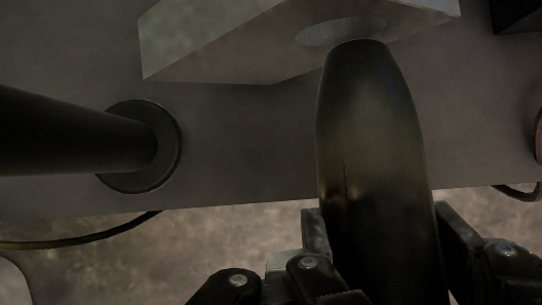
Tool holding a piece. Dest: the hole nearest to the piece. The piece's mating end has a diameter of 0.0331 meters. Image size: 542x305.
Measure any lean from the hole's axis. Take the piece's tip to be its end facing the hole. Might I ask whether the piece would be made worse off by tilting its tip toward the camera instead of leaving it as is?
No

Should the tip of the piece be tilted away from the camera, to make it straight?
No

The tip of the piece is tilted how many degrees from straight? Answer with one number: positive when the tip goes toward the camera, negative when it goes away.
-14.5°

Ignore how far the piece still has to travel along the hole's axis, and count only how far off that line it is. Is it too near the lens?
No

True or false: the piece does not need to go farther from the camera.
True

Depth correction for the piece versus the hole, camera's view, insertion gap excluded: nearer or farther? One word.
nearer

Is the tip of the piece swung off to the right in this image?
Yes.

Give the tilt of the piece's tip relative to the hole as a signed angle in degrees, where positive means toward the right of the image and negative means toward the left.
+1.7°

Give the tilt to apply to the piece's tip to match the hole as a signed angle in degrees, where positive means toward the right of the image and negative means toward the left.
-1.7°

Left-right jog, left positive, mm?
5.2 mm

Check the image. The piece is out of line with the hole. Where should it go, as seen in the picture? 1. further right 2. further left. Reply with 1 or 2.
2
